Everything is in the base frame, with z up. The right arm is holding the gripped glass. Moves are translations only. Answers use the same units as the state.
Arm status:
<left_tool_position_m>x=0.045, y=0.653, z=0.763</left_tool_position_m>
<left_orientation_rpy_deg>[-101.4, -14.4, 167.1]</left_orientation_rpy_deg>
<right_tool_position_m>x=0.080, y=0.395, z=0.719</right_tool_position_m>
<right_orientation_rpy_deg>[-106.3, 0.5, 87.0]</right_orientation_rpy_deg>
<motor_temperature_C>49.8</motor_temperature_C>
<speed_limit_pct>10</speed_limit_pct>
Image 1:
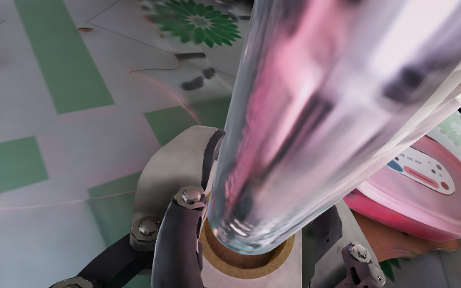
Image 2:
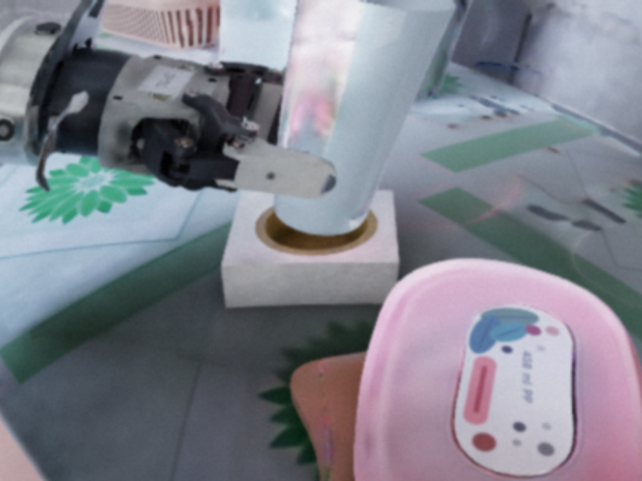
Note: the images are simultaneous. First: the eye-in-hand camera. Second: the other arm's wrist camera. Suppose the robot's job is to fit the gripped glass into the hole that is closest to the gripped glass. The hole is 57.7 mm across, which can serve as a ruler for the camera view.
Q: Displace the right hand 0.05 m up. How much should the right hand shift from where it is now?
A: x=0.000, y=0.000, z=0.050
